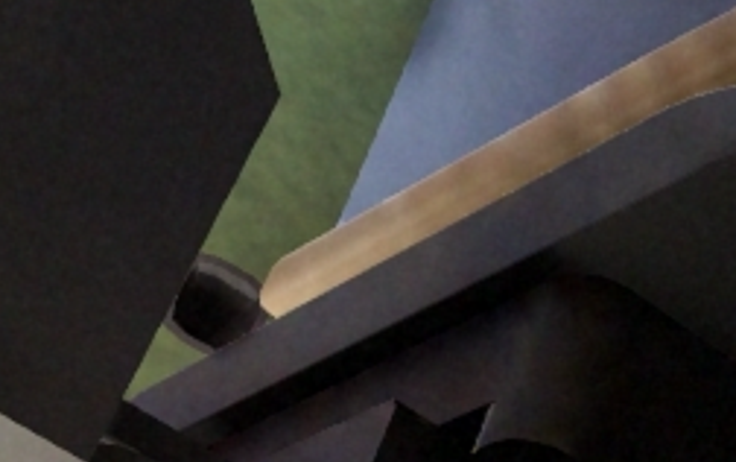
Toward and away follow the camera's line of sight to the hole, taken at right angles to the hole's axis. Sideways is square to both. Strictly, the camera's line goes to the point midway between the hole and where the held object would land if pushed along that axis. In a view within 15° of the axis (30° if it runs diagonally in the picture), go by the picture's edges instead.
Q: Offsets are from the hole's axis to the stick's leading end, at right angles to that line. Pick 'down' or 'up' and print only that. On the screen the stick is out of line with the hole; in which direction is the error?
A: down

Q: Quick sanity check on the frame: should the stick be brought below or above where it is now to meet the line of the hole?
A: Above

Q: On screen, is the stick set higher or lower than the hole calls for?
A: lower

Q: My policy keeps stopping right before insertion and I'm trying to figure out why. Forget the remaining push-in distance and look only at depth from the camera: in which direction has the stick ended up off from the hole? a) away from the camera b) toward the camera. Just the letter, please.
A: a

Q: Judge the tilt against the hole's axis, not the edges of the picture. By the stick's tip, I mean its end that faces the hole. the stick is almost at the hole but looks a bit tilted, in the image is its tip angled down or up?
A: its tip is angled up.

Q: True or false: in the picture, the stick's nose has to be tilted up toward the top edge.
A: False
